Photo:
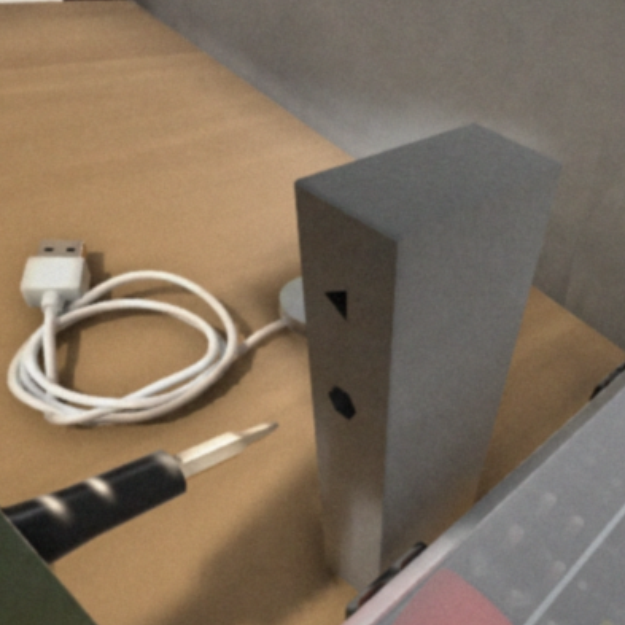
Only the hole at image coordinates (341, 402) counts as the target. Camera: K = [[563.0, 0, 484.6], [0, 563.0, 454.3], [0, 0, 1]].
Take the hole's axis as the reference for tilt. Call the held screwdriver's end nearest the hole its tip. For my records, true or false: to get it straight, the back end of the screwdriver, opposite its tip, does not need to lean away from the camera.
False
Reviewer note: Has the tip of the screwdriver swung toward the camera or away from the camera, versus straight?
The tip has swung 9° away from the camera.
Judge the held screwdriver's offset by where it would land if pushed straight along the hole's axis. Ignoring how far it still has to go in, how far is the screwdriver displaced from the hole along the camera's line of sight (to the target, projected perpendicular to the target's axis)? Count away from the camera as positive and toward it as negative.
+6.8 mm
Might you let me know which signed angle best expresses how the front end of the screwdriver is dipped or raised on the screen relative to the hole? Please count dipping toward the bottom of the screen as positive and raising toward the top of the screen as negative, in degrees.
+7°
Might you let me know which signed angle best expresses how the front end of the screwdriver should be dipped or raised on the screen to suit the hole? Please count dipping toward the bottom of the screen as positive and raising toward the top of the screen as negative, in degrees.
-7°
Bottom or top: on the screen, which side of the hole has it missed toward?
top
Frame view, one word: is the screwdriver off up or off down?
up
